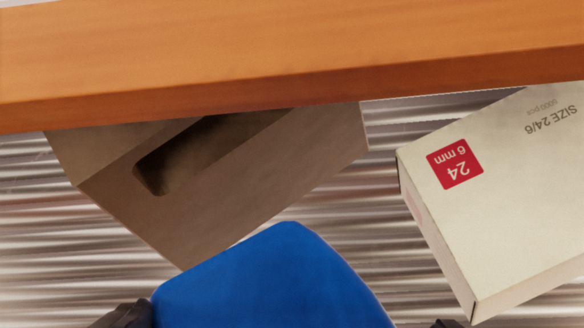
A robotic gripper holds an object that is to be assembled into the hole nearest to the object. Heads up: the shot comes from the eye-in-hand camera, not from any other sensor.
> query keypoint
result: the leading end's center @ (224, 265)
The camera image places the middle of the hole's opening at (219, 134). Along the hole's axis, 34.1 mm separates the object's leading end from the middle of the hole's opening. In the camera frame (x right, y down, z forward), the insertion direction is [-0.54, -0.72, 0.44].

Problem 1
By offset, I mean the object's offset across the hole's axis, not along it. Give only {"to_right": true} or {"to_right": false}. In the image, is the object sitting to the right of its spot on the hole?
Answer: {"to_right": false}
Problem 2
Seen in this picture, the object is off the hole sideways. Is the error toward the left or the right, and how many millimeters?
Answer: Toward the left, 16.5 mm
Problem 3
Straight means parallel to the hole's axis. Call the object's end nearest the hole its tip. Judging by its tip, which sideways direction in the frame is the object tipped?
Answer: Right
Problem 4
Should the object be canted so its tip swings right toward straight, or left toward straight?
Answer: Left
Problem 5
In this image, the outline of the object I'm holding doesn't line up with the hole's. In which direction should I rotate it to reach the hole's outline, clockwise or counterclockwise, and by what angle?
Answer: Counterclockwise, 13°.
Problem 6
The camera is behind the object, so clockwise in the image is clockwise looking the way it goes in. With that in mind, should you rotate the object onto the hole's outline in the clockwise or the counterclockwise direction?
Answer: Rotate it in the counterclockwise direction.
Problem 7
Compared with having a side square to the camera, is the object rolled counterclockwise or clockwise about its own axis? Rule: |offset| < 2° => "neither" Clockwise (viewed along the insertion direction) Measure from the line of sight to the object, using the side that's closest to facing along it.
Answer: clockwise
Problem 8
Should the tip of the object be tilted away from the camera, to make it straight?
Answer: No
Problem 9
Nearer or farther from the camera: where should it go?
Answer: farther
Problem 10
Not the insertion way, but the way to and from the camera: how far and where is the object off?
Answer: 6.9 mm too close to the camera
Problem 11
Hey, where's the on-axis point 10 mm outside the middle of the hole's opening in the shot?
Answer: (238, 162)
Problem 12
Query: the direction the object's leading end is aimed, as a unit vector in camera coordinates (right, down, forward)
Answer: [-0.51, -0.72, 0.47]
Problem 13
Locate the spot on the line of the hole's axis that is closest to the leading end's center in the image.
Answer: (289, 235)
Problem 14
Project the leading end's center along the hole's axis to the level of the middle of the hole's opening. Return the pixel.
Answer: (156, 157)
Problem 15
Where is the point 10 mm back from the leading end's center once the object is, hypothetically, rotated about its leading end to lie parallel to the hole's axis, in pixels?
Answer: (247, 301)
